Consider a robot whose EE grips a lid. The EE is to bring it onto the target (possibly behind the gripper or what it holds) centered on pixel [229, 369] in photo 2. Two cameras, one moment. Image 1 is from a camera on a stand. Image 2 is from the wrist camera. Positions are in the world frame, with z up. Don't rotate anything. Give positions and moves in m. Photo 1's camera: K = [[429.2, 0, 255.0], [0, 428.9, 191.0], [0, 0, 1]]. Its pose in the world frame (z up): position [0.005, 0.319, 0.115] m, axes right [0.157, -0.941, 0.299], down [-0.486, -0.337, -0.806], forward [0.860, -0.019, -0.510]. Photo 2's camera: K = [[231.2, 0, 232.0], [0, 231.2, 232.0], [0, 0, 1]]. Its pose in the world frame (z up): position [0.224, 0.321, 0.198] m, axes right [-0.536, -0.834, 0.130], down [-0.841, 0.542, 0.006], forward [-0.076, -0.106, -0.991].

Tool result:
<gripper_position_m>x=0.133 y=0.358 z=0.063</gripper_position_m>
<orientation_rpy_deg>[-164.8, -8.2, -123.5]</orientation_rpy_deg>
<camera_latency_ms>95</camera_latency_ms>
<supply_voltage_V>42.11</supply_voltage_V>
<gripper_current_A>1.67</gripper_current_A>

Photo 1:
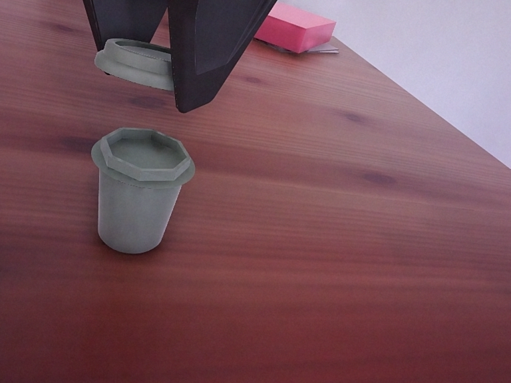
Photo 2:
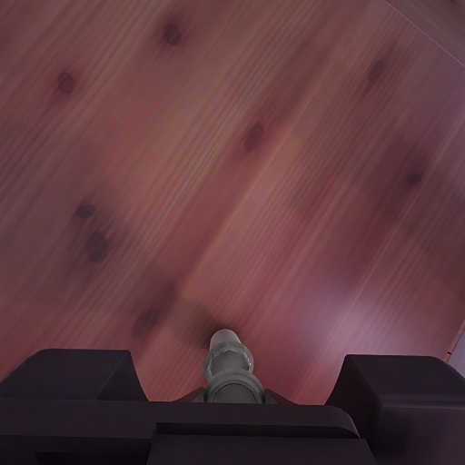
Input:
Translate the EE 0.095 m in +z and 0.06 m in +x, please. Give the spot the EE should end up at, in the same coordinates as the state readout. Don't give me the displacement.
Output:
x=0.193 y=0.358 z=0.158

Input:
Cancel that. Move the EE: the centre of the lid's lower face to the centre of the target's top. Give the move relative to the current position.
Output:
x=0.001 y=-0.001 z=-0.026

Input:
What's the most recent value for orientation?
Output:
[-164.8, -8.2, -123.5]
